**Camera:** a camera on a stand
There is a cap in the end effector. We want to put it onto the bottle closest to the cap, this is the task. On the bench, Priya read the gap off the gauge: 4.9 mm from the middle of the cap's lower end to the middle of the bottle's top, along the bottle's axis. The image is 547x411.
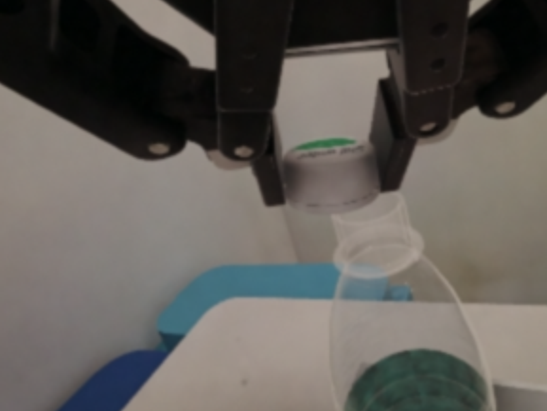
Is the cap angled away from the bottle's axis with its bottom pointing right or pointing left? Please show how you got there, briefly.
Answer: Bottom at [333, 193]
10 mm back along its center line: [330, 166]
If it were straight, that would be at [326, 167]
The difference has a component of 4.3 px right
At about 2.92 px/mm, that's 4.3 / 2.92 = 1.5 mm
Its tail end leans asin(1.5 / 10) = 9° that way, so its bottom points left
Answer: Left
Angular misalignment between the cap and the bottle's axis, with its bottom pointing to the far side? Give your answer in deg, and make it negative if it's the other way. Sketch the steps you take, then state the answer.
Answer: Bottom at [333, 193]
10 mm back along its center line: [330, 166]
If it were straight, that would be at [326, 167]
The difference has a component of 0.2 px to the near side
At about 0.97 px/mm, that's 0.2 / 0.97 = 0.2 mm
Its tail end leans asin(0.2 / 10) = 1° that way, so its bottom points to the far side
Answer: 1
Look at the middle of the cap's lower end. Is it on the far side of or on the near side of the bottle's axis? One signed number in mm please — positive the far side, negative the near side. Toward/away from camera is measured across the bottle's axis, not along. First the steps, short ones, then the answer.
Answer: Bottom at [333, 193], bottle at [367, 205]
Gap along the axis ≈ 4.9 mm
Pushed straight on, it lands at [336, 205]
Its miss has a component of 7.1 px to the far side
Scale that way ≈ 1.24 px/mm
Offset = 7.1 / 1.24 = 5.7 mm
Answer: 5.7
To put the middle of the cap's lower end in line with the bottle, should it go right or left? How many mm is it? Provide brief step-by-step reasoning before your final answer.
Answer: Bottom at [333, 193], bottle at [367, 205]
Gap along the axis ≈ 4.9 mm
Pushed straight on, it lands at [336, 205]
Its miss has a component of 29.8 px left
Scale that way ≈ 2.89 px/mm
Offset = 29.8 / 2.89 = 10.3 mm
Answer: 10.3 mm right
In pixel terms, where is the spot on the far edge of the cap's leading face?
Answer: [330, 176]
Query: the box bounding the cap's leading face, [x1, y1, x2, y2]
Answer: [286, 175, 379, 215]
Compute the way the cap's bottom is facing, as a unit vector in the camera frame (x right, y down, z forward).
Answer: [0.09, 0.95, 0.29]
